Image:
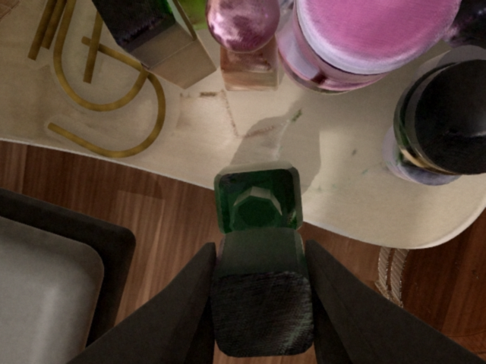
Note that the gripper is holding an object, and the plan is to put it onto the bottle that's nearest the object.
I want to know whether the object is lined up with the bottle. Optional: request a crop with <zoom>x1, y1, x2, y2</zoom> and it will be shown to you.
<zoom>180, 150, 380, 350</zoom>
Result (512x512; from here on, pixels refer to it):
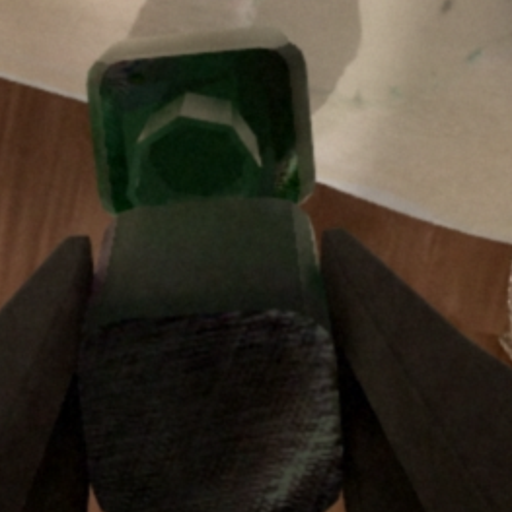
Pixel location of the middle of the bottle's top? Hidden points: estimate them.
(193, 182)
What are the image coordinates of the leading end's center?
(212, 296)
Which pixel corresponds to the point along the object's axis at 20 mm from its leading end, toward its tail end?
(211, 367)
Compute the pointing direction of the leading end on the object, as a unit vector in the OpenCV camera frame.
[0.06, -0.20, 0.98]
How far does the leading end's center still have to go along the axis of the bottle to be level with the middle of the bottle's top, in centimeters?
Can't tell exactly from nearly end-on: about 1.80 to 3.50 cm. A look from the side would settle it.
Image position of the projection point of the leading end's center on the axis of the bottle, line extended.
(186, 229)
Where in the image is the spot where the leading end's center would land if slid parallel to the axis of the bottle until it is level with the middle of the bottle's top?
(214, 237)
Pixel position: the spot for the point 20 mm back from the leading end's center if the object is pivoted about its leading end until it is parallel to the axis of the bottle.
(210, 355)
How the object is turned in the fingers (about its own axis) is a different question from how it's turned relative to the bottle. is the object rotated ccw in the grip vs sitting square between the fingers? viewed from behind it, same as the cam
yes
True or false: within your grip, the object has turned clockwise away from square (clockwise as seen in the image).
False
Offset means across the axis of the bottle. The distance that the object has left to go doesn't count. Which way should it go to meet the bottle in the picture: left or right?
Left
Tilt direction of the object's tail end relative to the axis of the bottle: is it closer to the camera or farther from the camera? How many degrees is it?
4 degrees farther
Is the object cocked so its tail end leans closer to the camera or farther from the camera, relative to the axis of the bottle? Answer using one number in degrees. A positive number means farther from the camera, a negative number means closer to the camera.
4
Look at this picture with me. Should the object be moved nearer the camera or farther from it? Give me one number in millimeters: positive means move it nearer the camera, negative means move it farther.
+9.6 mm
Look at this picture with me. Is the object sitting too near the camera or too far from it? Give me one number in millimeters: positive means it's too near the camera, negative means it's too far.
-9.6 mm
